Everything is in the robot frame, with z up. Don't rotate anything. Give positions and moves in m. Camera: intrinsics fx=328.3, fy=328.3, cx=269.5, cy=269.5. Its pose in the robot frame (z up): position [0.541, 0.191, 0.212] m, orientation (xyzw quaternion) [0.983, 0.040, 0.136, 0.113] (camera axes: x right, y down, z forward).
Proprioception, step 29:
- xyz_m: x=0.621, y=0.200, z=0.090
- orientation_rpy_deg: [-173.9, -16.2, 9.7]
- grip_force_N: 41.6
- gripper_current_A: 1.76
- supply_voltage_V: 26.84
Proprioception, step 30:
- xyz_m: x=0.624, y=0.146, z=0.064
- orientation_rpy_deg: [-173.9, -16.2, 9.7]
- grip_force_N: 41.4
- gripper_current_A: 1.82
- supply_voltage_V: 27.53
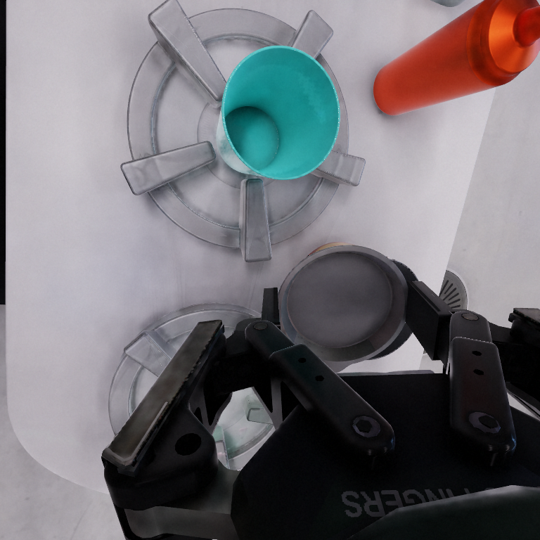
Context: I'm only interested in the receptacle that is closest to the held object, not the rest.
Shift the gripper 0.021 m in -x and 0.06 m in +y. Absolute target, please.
x=0.603, y=0.206, z=0.064
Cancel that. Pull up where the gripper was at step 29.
x=0.621, y=0.200, z=0.090
